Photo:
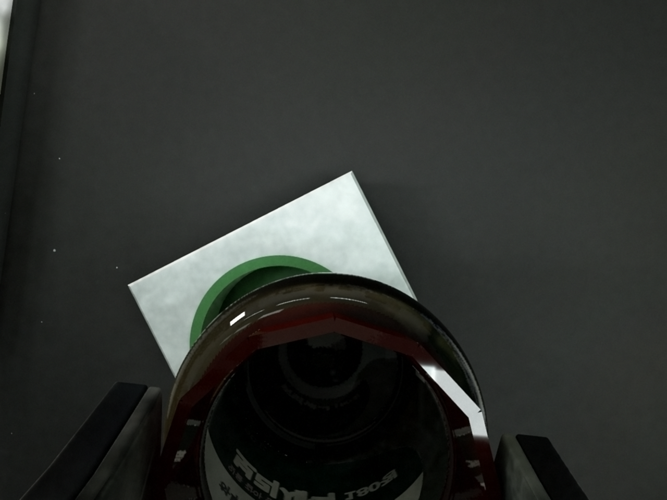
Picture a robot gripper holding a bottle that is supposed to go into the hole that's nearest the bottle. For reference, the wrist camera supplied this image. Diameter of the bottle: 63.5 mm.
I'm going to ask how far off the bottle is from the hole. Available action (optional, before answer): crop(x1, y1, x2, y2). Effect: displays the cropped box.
crop(150, 90, 560, 500)
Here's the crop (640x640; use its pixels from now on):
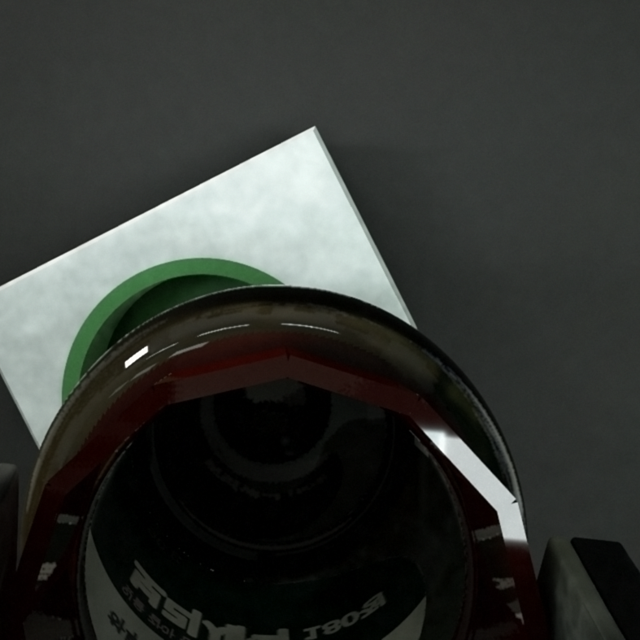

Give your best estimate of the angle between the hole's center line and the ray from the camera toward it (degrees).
14.6

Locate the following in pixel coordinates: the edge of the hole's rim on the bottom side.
x=202, y=524

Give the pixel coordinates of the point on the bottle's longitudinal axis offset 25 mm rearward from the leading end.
x=273, y=447

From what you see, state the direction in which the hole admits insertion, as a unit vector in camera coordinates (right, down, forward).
[0.02, -0.02, 1.00]

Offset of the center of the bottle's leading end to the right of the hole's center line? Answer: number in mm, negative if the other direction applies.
19

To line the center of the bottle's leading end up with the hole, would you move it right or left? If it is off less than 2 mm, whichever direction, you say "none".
Left

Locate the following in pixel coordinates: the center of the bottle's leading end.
x=273, y=427

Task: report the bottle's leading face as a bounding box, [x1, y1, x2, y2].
[148, 302, 398, 556]

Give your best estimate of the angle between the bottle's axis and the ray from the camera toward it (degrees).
9.0

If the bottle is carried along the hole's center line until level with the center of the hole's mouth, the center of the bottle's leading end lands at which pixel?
x=275, y=413

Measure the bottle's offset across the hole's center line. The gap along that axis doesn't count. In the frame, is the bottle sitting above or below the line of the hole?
Below

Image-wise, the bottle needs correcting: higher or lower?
Higher

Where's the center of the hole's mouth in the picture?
x=202, y=399

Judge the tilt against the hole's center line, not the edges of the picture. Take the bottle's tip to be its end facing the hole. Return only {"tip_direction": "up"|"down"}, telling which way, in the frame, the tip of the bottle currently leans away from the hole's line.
{"tip_direction": "down"}

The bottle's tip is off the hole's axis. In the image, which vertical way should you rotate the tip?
Up

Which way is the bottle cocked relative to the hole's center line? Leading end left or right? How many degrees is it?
2.3° left

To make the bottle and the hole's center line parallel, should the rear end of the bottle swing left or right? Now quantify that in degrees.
2.3° left

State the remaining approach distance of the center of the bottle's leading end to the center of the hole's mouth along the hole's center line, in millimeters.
Unclear from nearly end-on: probably 12 to 33 mm. A side view would help.
